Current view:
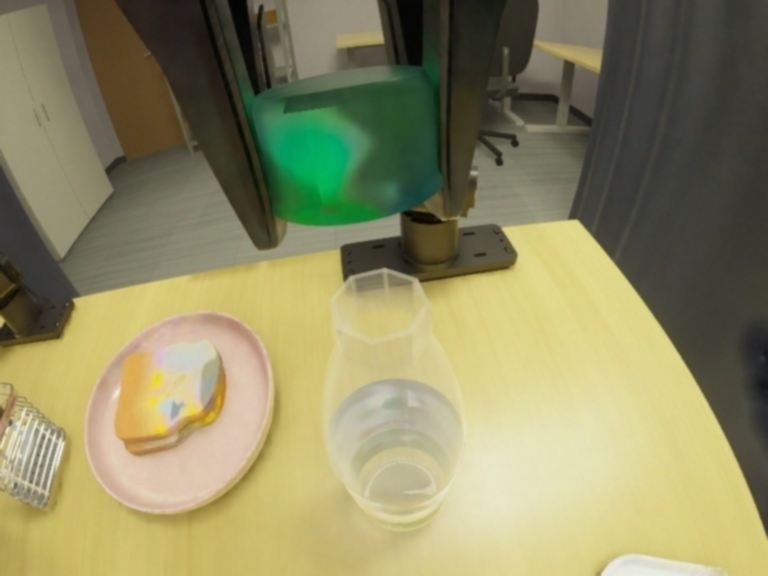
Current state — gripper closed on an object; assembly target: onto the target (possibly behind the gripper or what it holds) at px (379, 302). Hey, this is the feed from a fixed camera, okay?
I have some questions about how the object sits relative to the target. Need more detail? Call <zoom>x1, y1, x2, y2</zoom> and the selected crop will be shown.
<zoom>160, 0, 630, 470</zoom>
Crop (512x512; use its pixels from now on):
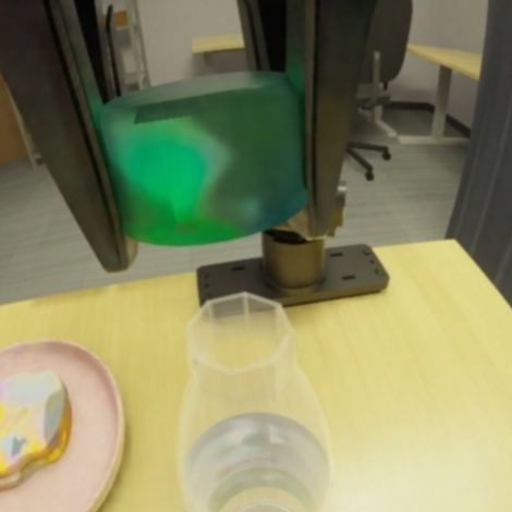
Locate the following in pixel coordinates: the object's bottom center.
(212, 196)
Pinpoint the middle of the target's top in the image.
(238, 329)
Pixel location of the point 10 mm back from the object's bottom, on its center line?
(203, 138)
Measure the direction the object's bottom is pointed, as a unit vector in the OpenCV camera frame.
[0.12, 0.76, 0.64]
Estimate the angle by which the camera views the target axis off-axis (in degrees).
42
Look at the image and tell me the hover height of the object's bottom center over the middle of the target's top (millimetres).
34.6
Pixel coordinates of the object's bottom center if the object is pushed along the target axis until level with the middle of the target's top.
(231, 336)
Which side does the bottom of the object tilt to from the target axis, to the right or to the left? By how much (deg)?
2° right
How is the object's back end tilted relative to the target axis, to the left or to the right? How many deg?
2° left
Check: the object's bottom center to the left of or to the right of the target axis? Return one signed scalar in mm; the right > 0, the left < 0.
-1.7
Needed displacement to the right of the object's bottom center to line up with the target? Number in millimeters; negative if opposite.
1.7
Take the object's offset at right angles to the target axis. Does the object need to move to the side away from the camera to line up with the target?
Yes
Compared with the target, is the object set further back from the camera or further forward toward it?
Further forward
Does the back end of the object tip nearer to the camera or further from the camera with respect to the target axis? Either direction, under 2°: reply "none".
further
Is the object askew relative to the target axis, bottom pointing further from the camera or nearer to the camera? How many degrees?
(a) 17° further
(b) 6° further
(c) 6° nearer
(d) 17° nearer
c
